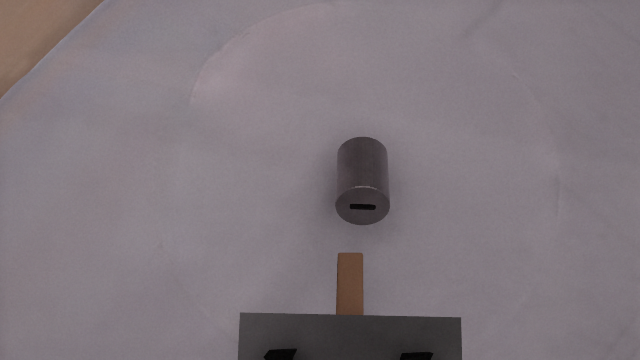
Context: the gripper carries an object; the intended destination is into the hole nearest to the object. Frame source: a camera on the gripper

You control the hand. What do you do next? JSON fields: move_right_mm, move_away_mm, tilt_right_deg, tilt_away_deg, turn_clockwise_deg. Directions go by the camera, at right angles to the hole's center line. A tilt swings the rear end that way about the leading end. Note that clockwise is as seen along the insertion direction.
{"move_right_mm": 4.1, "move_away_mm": -5.5, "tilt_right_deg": 0, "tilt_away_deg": -1, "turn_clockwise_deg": 3}
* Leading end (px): (350, 253)
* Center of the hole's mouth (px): (362, 206)
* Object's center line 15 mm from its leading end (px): (349, 290)
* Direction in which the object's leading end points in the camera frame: [0.04, -0.69, 0.72]
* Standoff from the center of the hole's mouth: 16.4 mm
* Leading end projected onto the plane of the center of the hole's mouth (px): (350, 217)
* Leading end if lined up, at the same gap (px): (362, 242)
